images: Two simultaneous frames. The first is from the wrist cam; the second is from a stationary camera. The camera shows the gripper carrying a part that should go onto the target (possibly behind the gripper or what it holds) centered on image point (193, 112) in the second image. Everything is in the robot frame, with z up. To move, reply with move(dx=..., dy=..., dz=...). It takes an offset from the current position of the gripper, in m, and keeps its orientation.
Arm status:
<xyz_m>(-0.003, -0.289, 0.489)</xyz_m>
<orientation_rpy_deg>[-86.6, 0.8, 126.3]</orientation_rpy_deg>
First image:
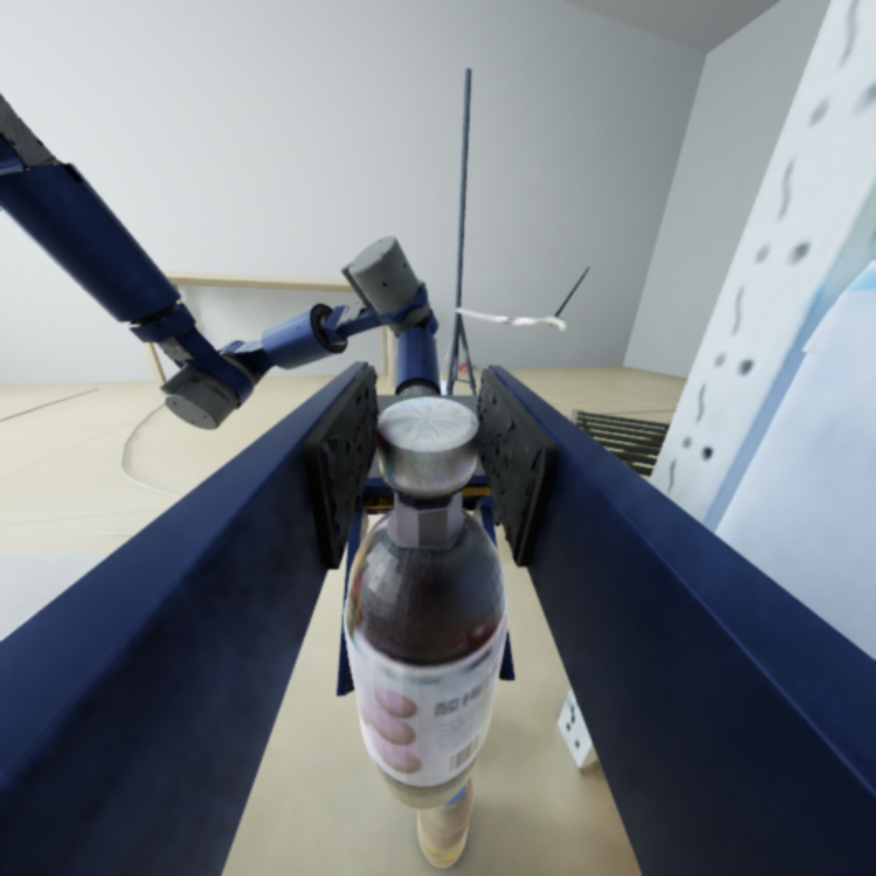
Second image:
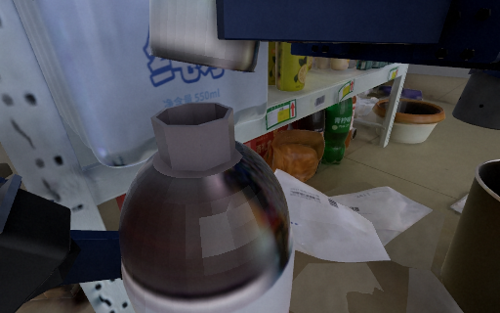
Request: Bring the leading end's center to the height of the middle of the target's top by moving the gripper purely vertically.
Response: move(dx=0.000, dy=0.000, dz=-0.015)
